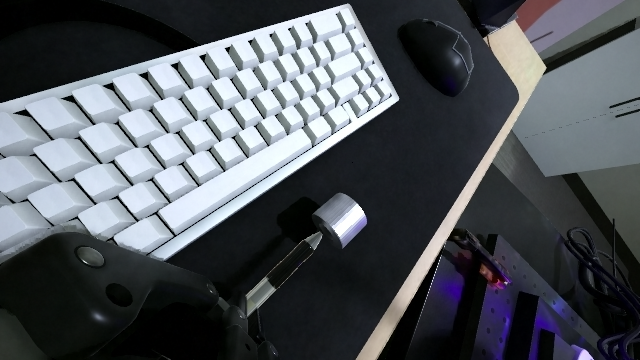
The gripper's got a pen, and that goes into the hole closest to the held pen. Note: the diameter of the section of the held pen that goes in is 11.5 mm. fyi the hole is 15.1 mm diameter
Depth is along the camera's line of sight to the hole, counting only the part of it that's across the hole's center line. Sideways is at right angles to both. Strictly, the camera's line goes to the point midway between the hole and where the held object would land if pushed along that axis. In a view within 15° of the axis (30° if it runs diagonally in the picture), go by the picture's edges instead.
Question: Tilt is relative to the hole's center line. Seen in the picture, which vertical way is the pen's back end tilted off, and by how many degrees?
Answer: Down, 2°
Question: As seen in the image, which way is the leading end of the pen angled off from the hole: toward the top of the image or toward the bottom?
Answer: top
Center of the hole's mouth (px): (326, 231)
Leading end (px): (322, 231)
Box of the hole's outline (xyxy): [319, 223, 333, 239]
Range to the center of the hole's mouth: 14.8 cm
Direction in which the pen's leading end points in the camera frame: [0.71, -0.61, 0.35]
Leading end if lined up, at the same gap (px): (324, 233)
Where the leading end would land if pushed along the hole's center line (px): (324, 229)
